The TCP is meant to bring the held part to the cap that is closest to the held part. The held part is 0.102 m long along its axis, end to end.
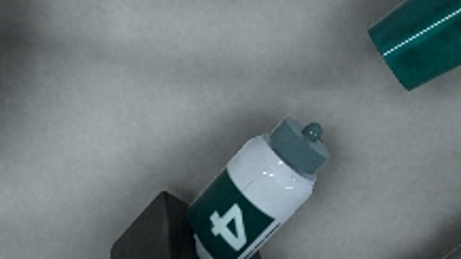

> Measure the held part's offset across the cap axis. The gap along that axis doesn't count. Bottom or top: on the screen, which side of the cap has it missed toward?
bottom
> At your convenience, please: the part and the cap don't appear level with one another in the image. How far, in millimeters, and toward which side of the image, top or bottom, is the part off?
Toward the bottom, 4 mm
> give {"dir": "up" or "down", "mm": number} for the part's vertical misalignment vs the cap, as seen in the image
{"dir": "down", "mm": 4}
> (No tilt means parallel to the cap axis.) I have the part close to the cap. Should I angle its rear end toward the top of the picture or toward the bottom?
Top
